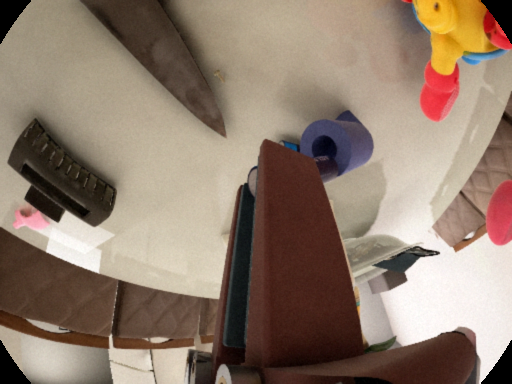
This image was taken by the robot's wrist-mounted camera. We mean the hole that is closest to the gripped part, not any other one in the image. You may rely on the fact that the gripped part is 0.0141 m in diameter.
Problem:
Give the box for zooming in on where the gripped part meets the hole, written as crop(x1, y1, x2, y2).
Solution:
crop(270, 100, 380, 210)
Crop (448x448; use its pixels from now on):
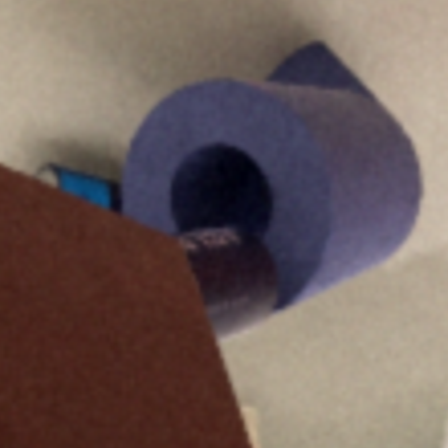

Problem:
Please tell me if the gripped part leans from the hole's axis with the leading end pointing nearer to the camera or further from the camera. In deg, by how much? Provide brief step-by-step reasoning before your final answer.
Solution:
If it were straight, the gripped part would be seen about 29° from end-on
It's seen about 31° from end-on
Its rear end leans 31 - 29 = 2° further from the camera, so its leading end points nearer to the camera
Answer: nearer, 2 degrees

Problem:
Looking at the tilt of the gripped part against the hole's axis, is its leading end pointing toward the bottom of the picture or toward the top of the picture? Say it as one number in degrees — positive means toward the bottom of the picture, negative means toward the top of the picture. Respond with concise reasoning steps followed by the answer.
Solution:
Leading end at [233, 280]
10 mm back along its center line: [193, 289]
If it were straight, that would be at [196, 293]
The difference has a component of 4.5 px toward the top of the picture
At about 8.25 px/mm, that's 4.5 / 8.25 = 0.5 mm
Its rear end leans asin(0.5 / 10) = 3° that way, so its leading end points toward the bottom of the picture
Answer: 3

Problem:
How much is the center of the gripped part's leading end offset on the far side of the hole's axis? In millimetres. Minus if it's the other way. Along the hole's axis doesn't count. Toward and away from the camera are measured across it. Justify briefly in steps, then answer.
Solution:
Leading end at [233, 280], hole at [219, 202]
Gap along the axis ≈ 7.3 mm
Pushed straight in, it lands at [257, 272]
Its miss has a component of 18.2 px nearer to the camera
Scale that way ≈ 6.22 px/mm
Offset = 18.2 / 6.22 = 2.9 mm
Answer: -2.9
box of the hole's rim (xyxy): [169, 143, 272, 260]
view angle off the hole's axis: 29 degrees
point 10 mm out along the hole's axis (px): [183, 209]
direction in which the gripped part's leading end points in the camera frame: [0.76, -0.20, 0.62]
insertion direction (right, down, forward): [0.73, -0.25, 0.64]
